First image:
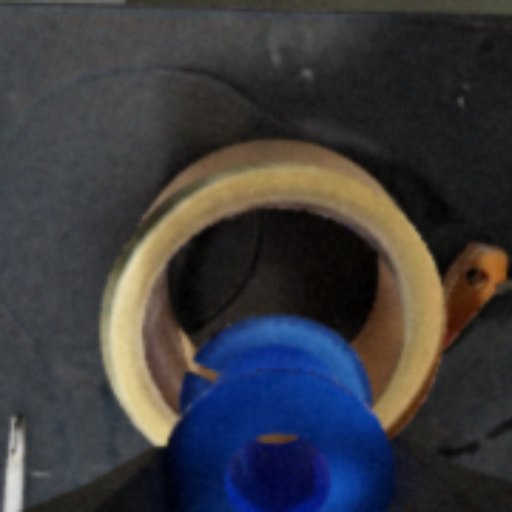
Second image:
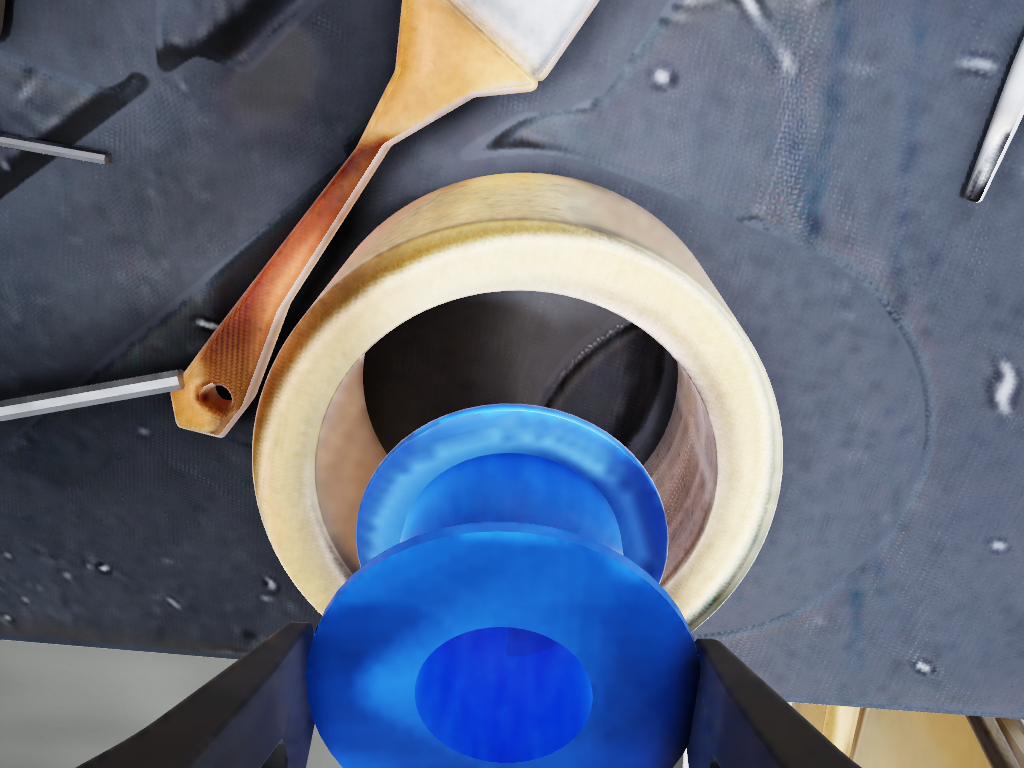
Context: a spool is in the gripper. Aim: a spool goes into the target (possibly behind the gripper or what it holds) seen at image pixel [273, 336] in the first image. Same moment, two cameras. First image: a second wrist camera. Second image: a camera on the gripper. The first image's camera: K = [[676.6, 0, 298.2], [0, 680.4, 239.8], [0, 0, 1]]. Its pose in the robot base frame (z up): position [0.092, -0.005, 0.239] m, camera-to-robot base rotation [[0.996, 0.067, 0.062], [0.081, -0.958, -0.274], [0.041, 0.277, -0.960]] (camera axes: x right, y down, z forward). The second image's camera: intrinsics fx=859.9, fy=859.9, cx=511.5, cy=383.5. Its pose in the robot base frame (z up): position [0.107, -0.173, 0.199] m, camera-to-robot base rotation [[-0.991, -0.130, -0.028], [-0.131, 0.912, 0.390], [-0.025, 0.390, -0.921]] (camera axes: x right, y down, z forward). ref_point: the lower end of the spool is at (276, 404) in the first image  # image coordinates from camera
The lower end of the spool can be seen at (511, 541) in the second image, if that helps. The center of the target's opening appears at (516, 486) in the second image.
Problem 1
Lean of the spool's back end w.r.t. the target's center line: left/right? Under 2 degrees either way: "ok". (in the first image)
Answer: ok
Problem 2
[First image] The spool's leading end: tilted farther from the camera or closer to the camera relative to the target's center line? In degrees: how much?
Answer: 2 degrees farther
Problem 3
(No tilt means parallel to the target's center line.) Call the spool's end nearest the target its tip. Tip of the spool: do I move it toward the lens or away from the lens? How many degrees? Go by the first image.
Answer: Toward the lens, 2°
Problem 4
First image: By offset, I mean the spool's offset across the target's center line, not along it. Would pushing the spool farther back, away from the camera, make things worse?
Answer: Yes
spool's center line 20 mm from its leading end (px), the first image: (276, 445)
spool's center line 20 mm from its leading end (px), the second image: (508, 623)
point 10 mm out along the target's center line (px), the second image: (515, 512)
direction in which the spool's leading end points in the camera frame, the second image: [0.03, -0.41, 0.91]
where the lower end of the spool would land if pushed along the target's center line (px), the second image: (515, 458)
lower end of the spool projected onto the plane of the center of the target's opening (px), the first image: (275, 355)
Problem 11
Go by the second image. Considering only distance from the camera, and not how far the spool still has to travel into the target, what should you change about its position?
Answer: Move it farther from the camera
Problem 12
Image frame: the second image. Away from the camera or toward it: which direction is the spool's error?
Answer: Toward the camera.
